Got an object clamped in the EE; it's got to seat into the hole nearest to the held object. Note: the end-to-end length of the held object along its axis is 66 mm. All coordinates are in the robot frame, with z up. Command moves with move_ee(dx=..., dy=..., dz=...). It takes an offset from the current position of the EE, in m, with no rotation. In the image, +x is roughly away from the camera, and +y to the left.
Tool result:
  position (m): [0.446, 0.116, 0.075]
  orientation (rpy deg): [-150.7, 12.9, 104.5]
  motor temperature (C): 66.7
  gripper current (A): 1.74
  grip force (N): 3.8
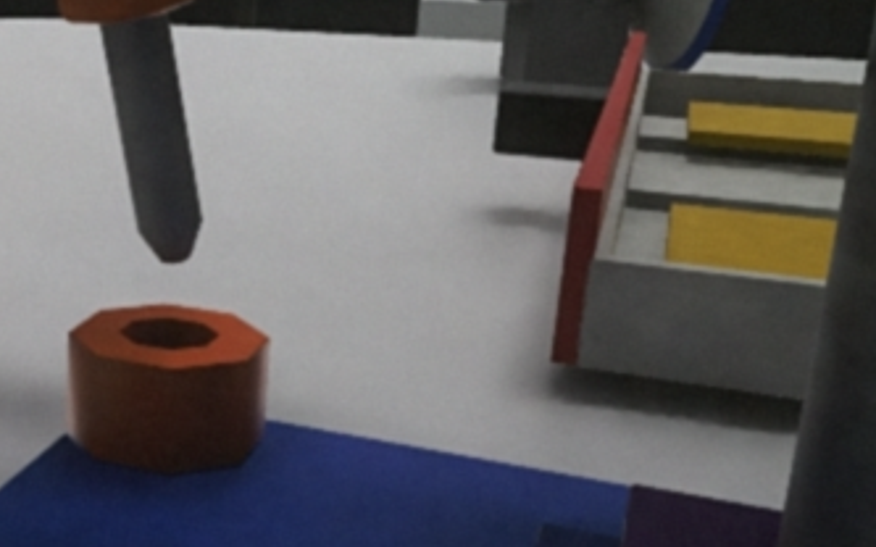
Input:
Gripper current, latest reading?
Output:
1.74 A
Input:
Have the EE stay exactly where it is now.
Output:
move_ee(dx=0.000, dy=0.000, dz=0.000)
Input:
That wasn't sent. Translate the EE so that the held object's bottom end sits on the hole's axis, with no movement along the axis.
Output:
move_ee(dx=-0.003, dy=0.001, dz=0.000)
